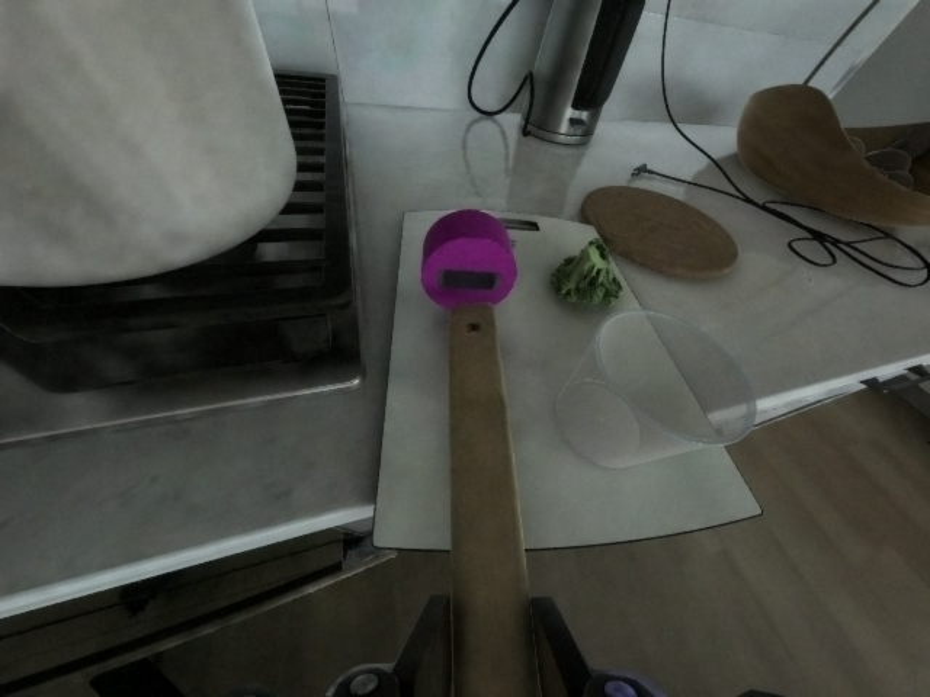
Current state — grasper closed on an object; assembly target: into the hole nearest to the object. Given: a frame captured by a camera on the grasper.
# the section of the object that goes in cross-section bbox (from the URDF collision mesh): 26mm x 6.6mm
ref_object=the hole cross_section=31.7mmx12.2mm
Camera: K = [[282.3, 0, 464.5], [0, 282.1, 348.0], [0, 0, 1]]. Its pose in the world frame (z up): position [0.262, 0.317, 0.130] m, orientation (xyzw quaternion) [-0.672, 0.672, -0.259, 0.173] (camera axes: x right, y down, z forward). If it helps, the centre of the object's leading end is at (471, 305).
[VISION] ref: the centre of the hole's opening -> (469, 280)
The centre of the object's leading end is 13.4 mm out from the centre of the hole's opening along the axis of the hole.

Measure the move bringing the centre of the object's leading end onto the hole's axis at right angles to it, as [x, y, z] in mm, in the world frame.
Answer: [0.0, 1.7, 7.2]
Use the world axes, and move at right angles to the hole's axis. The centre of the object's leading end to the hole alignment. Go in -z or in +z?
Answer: +z
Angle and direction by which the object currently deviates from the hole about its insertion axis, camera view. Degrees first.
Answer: 13° counterclockwise
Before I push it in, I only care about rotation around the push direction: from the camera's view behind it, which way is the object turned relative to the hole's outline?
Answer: Counterclockwise
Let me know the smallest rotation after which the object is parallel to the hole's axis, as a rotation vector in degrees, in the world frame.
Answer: [0, -1, 1]
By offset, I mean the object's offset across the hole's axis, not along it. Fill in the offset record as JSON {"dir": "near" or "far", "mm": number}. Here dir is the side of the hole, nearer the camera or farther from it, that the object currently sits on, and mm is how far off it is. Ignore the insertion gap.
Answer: {"dir": "far", "mm": 7.4}
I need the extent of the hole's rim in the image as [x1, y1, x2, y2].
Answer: [441, 270, 497, 289]
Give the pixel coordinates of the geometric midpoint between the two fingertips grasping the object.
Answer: (493, 638)
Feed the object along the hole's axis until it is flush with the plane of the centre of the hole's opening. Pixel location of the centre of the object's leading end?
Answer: (470, 289)
